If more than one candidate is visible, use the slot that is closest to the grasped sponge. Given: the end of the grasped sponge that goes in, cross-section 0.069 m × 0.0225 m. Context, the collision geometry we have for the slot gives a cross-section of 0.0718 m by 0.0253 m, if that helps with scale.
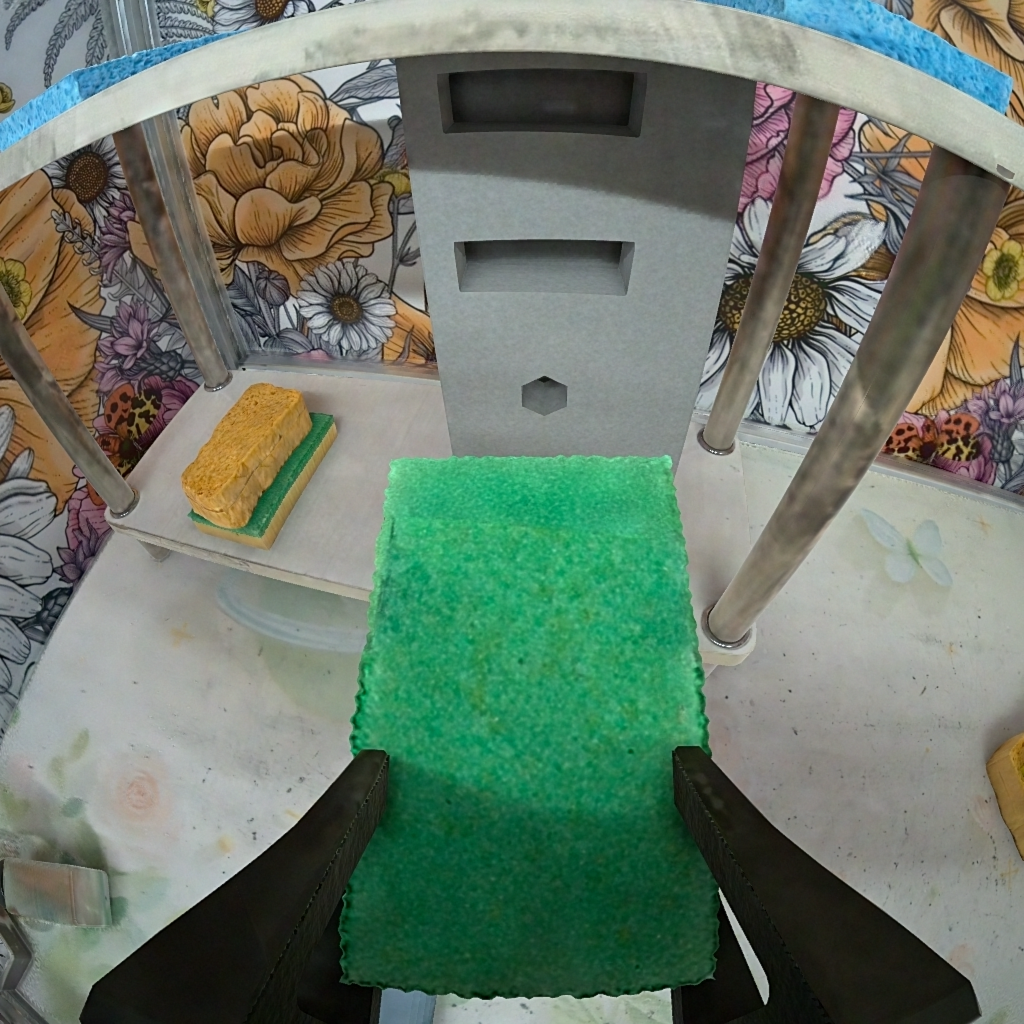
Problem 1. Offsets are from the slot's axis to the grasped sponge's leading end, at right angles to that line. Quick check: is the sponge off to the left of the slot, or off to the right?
It's off to the left.
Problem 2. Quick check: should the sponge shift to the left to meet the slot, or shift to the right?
It should shift to the right.
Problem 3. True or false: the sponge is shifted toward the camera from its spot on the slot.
False
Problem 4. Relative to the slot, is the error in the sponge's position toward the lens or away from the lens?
Away from the lens
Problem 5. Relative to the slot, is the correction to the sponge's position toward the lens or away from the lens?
Toward the lens
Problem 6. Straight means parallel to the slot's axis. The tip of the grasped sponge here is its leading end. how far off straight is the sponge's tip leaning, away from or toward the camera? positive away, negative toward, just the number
-6°
